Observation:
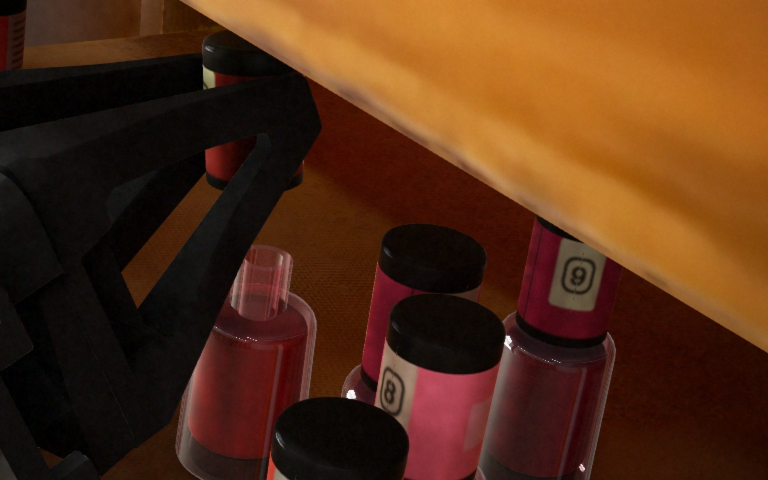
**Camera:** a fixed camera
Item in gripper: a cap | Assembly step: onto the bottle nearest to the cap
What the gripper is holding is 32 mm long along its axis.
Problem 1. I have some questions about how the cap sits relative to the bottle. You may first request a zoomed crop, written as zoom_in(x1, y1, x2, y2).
zoom_in(80, 0, 400, 320)
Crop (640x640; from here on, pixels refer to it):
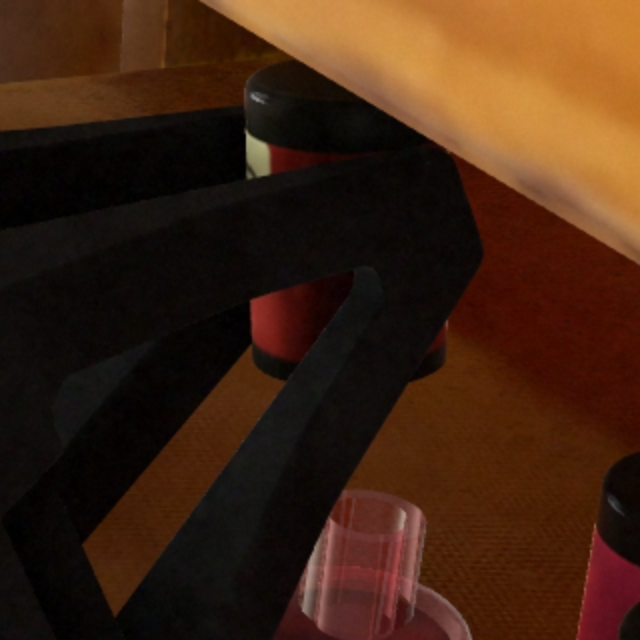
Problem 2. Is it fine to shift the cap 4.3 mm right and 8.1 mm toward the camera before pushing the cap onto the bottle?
Not yet. Swing the cap's rear end 7 degrees right and 4 degrees toward the camera, pivoting on its bottom. Then make that move, and guide it straight on.
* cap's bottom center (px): (349, 356)
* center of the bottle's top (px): (368, 515)
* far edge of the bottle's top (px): (371, 490)
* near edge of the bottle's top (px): (365, 541)
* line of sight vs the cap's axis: 71 degrees
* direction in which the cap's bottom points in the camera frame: [-0.02, 0.93, 0.36]
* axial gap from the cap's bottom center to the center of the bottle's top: 15.3 mm
